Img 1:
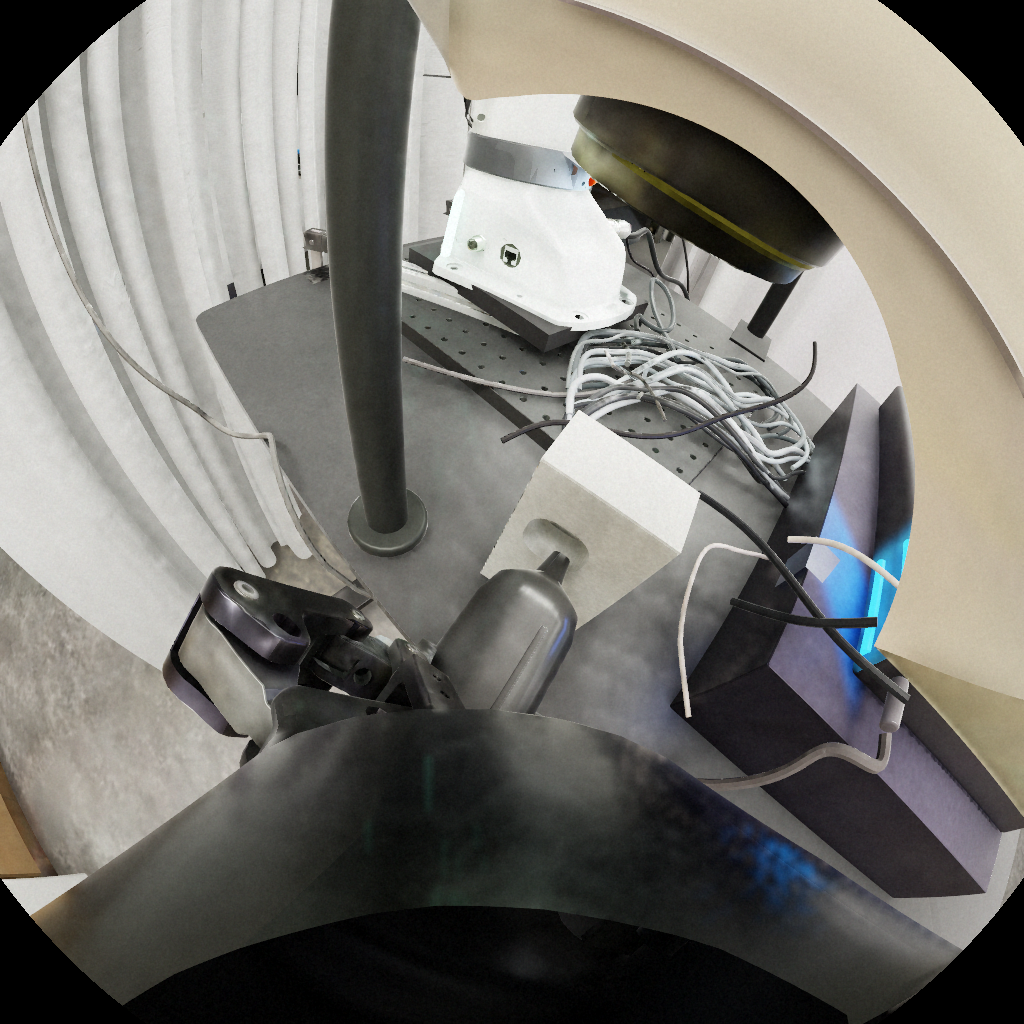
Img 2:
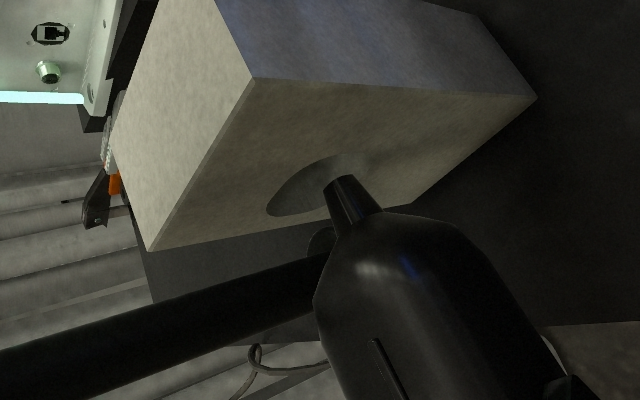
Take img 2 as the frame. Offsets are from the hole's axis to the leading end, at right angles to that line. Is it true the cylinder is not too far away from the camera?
Yes
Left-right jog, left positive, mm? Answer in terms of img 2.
5 mm
